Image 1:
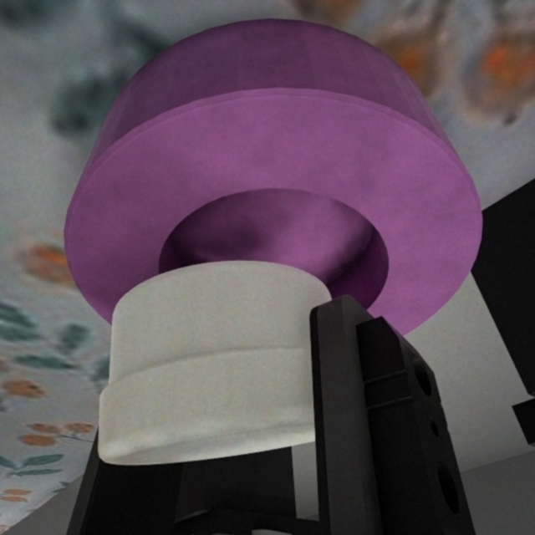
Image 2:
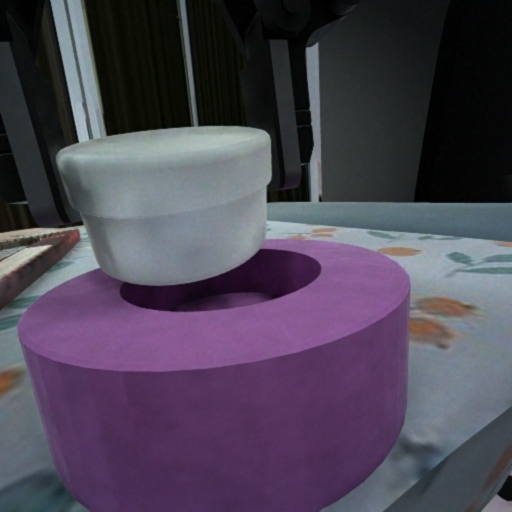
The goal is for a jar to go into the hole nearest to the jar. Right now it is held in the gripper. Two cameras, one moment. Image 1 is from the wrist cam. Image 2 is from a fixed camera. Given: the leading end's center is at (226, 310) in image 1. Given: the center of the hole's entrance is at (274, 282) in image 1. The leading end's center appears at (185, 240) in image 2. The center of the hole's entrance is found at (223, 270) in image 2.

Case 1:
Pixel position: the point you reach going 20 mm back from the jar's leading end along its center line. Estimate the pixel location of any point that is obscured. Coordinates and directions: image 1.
(235, 396)

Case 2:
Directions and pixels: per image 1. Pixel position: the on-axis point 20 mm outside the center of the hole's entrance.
(278, 351)

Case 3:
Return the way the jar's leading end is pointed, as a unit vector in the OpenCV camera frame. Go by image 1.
[-0.14, -0.88, 0.46]

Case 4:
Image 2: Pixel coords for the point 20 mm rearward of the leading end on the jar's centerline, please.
(174, 176)

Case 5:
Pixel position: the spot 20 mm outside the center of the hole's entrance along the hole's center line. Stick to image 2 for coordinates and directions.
(215, 203)

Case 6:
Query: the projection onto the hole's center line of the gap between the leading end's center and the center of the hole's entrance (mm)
9.1

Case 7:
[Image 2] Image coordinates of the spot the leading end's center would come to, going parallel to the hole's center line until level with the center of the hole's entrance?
(189, 269)

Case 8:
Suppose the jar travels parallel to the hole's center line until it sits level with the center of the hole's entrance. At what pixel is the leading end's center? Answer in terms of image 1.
(227, 281)

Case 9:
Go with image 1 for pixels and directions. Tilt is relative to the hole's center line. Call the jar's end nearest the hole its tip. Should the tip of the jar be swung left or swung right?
It should be swung right.

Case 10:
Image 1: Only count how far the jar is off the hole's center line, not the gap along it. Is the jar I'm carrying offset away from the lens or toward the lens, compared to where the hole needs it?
It's offset toward the lens.

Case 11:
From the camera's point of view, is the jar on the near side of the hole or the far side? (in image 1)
The near side.

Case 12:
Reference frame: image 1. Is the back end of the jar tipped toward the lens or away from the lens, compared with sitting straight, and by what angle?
Away from the lens, 13.4°

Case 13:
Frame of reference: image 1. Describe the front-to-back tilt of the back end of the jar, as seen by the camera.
Leaning away from the camera

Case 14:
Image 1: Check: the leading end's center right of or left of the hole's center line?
Left

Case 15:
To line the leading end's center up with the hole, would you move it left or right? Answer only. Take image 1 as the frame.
Right

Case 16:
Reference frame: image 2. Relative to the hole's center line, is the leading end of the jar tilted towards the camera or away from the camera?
Away

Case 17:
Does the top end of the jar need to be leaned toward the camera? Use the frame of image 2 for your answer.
No
